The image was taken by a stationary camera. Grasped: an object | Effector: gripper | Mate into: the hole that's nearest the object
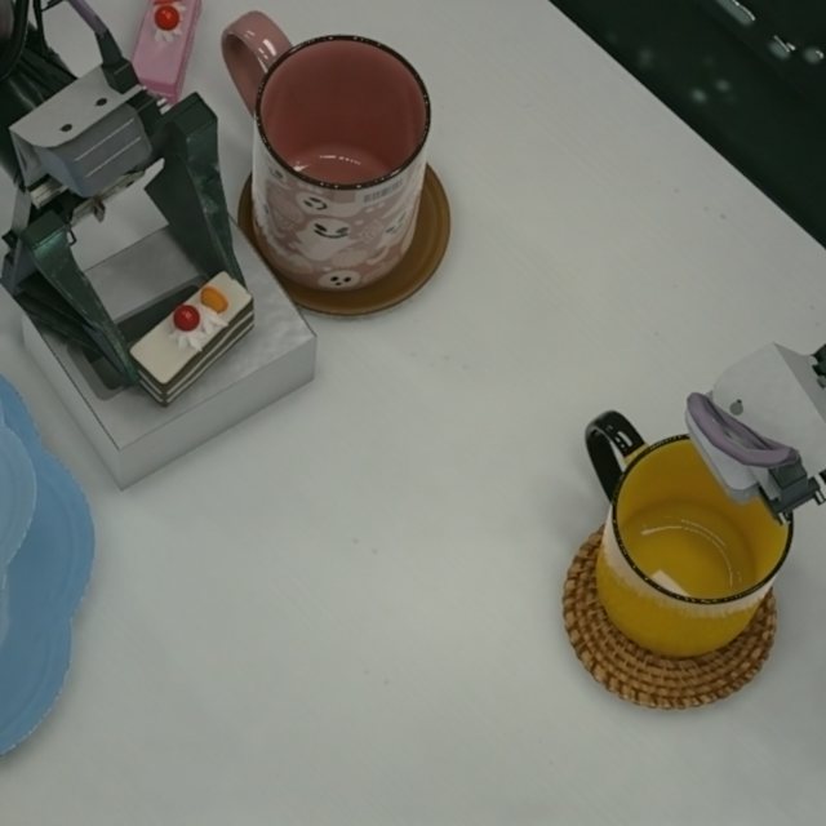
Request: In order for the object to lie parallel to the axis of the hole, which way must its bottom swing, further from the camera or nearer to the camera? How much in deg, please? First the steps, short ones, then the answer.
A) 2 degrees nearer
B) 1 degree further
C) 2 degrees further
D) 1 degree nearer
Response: Bottom at (193, 352)
50 mm back along its center line: (192, 312)
If it were straight, that would be at (192, 309)
The difference has a component of 2.7 px nearer to the camera
At about 1.86 px/mm, that's 2.7 / 1.86 = 1.5 mm
Its upper end leans asin(1.5 / 50) = 2° that way, so its bottom points further from the camera
Answer: A

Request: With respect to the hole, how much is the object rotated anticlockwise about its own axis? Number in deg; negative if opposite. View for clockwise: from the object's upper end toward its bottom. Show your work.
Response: Across its bottom, its midline runs from (146, 393) to (239, 311)
Matched to the hole, that would run from (138, 384) to (247, 321)
So it's rolled about 12° anticlockwise
Answer: +12

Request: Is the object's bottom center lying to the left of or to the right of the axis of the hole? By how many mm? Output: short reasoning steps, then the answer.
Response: Bottom at (193, 352), hole at (151, 335)
Gap along the axis ≈ 6.1 mm
Pushed straight in, it lands at (193, 357)
Its miss has a component of 41.3 px to the right
Scale that way ≈ 1.99 px/mm
Offset = 41.3 / 1.99 = 20.8 mm
Answer: 20.8 mm right

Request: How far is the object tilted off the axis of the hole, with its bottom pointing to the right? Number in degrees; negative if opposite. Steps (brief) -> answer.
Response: Bottom at (193, 352)
50 mm back along its center line: (192, 312)
If it were straight, that would be at (192, 309)
The difference has a component of 0.3 px to the left
At about 2.06 px/mm, that's 0.3 / 2.06 = 0.1 mm
Its upper end leans asin(0.1 / 50) = 0° that way
Answer: 0

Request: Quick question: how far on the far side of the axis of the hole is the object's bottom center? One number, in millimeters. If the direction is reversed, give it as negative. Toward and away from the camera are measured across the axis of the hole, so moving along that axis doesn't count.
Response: -12.5

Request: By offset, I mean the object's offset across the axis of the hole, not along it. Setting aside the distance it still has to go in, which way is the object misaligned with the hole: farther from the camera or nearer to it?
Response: Nearer
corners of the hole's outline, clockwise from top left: (77, 345), (193, 279), (225, 326), (109, 392)
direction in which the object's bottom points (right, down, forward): [-0.06, 0.37, 0.93]
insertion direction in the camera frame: [-0.07, 0.40, 0.91]
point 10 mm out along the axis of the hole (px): (151, 327)
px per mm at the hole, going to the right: 2.0
